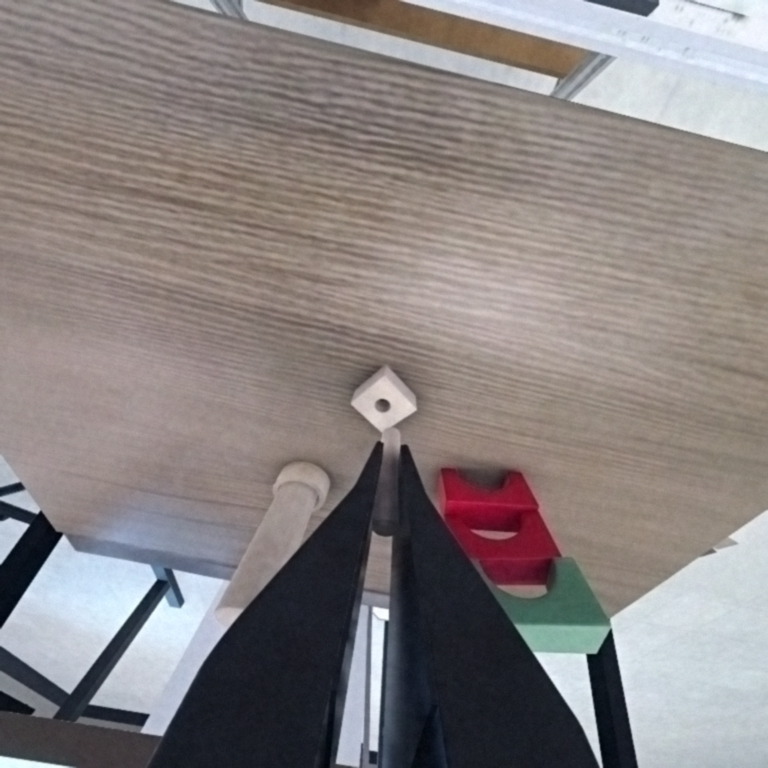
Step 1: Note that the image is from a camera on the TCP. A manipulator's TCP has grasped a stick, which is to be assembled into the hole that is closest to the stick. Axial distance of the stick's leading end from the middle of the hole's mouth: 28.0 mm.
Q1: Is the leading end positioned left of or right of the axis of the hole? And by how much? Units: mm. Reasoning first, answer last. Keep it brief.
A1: Leading end at (391, 434), hole at (382, 406)
Gap along the axis ≈ 28.0 mm
Pushed straight in, it lands at (393, 403)
Its miss has a component of 10.6 px right
Scale that way ≈ 1.66 px/mm
Offset = 10.6 / 1.66 = 6.4 mm
Final answer: 6.4 mm right

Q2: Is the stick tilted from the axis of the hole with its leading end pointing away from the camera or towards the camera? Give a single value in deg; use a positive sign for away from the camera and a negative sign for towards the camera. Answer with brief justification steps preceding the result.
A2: If it were straight, the stick would be seen about 39° from end-on
It's seen about 38° from end-on
Its tail end leans 39 - 38 = 1° towards the camera, so its leading end points away from the camera
Final answer: +1
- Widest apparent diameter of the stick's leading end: 18 px
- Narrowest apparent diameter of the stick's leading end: 14 px
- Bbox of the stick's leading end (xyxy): [382, 426, 400, 441]
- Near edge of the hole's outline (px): (383, 399)
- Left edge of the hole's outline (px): (374, 405)
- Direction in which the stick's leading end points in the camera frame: [0.07, -0.45, 0.89]
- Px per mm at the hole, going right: 1.7
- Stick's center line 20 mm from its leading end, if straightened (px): (389, 464)
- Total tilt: 1°
